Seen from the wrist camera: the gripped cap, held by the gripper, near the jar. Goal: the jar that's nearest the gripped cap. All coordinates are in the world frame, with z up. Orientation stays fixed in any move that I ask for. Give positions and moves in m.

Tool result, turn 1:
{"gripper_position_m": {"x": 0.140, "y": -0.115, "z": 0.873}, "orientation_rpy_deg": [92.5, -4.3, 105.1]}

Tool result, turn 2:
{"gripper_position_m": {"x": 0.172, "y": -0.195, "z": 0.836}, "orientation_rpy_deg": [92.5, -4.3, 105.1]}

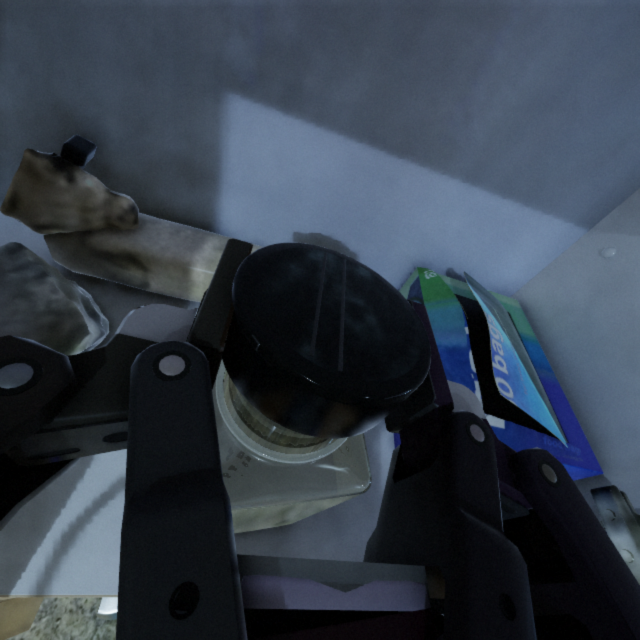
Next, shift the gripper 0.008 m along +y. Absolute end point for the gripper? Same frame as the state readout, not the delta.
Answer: {"x": 0.172, "y": -0.187, "z": 0.836}

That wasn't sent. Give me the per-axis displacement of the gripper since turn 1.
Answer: {"x": 0.032, "y": -0.080, "z": -0.037}

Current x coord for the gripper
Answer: 0.172 m

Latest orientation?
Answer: [92.5, -4.3, 105.1]
